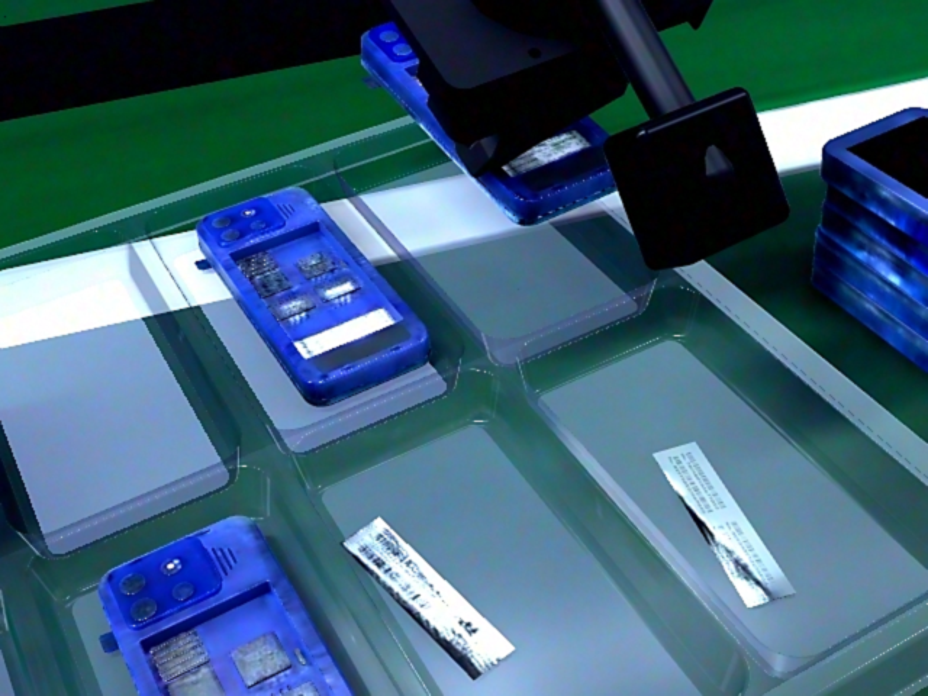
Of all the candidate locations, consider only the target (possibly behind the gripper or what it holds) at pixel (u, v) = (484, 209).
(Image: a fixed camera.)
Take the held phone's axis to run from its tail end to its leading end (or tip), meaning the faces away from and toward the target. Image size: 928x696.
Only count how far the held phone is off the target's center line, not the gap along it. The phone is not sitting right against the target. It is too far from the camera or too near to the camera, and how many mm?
Too far from the camera, by 9 mm.
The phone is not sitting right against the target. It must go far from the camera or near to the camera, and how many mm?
Near to the camera, by 9 mm.
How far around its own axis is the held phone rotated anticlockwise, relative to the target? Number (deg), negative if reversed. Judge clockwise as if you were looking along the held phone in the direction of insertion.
3
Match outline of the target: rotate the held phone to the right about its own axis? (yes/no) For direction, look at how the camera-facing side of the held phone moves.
No
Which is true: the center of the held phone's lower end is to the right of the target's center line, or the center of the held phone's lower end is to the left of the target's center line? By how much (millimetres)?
Right, 1 mm
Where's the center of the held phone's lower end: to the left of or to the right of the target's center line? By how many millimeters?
Right, 1 mm
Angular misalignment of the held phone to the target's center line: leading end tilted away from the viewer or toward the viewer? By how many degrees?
Away, 7 deg
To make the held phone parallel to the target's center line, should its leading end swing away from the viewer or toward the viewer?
Toward
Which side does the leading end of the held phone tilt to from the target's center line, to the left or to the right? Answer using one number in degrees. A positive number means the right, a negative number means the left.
-5
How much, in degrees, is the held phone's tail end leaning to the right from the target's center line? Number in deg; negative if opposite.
5
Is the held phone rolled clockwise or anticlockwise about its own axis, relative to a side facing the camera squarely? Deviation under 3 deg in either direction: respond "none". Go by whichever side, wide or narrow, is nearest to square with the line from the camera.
Anticlockwise
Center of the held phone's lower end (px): [482, 121]
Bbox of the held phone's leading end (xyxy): [361, 29, 620, 228]
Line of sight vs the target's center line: 55 deg
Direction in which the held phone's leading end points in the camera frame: [-0.03, 0.66, 0.75]
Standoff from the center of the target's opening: 37 mm
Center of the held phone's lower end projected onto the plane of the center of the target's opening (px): [485, 196]
